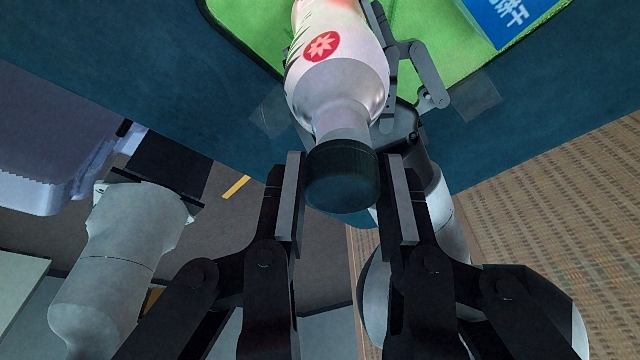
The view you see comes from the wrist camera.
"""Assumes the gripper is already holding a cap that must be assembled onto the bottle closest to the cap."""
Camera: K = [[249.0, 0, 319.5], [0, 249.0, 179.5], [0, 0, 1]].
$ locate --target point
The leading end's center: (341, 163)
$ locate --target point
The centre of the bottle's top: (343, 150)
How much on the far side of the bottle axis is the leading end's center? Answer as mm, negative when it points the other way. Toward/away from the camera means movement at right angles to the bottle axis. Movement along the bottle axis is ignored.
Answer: -3.8
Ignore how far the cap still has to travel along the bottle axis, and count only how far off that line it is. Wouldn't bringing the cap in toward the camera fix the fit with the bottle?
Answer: No
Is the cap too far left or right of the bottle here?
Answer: left
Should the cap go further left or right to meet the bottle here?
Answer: right
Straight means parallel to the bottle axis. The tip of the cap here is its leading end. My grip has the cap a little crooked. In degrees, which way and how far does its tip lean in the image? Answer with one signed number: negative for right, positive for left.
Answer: -4°
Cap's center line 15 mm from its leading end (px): (341, 192)
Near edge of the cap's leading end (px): (338, 137)
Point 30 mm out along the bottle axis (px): (350, 201)
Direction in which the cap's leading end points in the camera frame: [0.03, -0.81, 0.58]
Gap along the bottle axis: 12.2 mm
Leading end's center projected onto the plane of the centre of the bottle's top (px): (339, 144)
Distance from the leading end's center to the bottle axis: 4.2 mm
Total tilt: 5°
